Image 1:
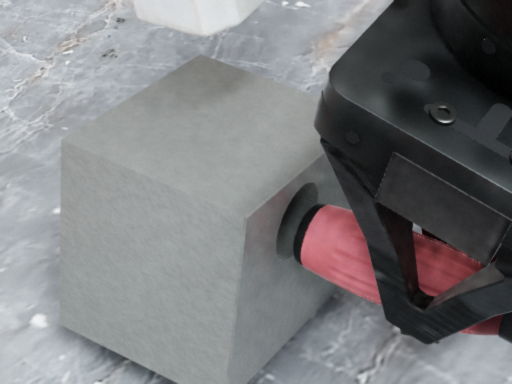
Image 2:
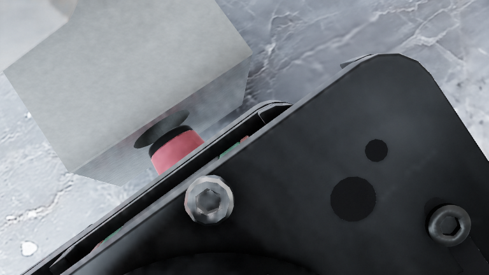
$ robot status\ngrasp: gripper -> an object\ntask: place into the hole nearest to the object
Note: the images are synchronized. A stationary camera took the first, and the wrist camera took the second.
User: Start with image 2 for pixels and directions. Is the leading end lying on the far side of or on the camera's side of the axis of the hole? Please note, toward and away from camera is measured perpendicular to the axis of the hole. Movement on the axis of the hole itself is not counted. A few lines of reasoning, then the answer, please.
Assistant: Image 2: leading end at [166, 136], hole at [162, 129]
Image 1: leading end at [303, 230], hole at [297, 221]
Let g be the gap along the axis, d the offset away from image 2's camera, and s the offset to the right in image 2
s ≈ -0.2 mm
In image 2 it looks 2.9 mm out along the axis: 0.97 g + 0.24 d = 2.9
In image 1 it looks 1.8 mm across the axis (down is positive): 0.8 d - 0.6 s = 1.8
Solving: g = 2.5 mm, d = 2.1 mm
Answer: Far side
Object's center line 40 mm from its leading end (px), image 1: [429, 281]
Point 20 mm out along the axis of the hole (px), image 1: [358, 246]
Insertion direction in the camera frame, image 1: [-0.85, -0.35, 0.39]
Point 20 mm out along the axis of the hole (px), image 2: [193, 173]
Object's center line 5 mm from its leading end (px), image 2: [174, 146]
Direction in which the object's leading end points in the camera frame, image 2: [-0.59, -0.80, 0.12]
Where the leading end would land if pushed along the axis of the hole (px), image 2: [162, 130]
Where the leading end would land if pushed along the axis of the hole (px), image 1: [296, 227]
